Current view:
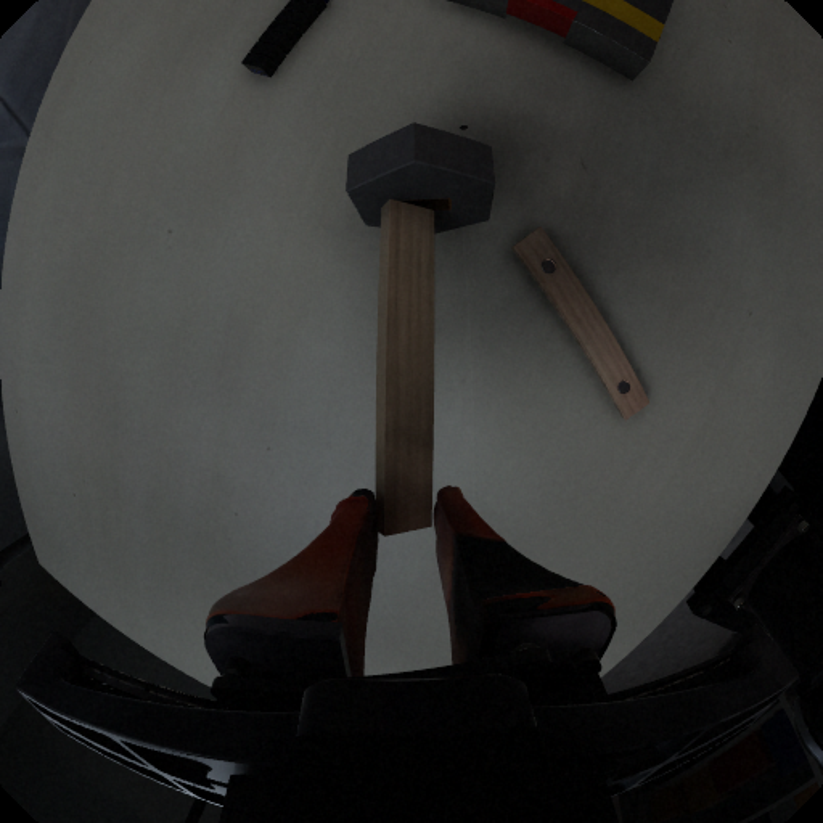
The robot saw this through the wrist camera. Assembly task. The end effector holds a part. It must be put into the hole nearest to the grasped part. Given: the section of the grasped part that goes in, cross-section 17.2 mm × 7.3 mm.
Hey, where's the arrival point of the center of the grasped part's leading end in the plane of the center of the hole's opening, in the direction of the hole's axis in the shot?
(408, 205)
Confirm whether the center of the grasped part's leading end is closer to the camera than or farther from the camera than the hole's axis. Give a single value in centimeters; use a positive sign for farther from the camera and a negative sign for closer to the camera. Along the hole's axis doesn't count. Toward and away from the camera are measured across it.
-0.01
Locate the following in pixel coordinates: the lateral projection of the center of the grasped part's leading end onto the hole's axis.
(423, 208)
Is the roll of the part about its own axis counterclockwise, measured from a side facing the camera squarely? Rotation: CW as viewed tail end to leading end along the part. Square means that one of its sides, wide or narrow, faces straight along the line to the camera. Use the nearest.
no
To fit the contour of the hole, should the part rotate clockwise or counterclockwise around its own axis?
counterclockwise
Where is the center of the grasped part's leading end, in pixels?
(408, 208)
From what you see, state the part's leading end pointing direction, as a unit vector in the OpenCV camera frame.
[0.01, -1.00, -0.01]
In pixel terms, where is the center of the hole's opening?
(423, 205)
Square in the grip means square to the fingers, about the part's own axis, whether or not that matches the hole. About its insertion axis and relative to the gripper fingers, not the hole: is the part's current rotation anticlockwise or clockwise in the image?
clockwise
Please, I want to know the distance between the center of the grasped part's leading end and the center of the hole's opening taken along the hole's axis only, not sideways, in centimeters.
0.13 cm
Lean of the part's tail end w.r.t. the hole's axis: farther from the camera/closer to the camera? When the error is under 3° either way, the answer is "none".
none
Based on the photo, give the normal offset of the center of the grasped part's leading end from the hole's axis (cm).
0.53 cm
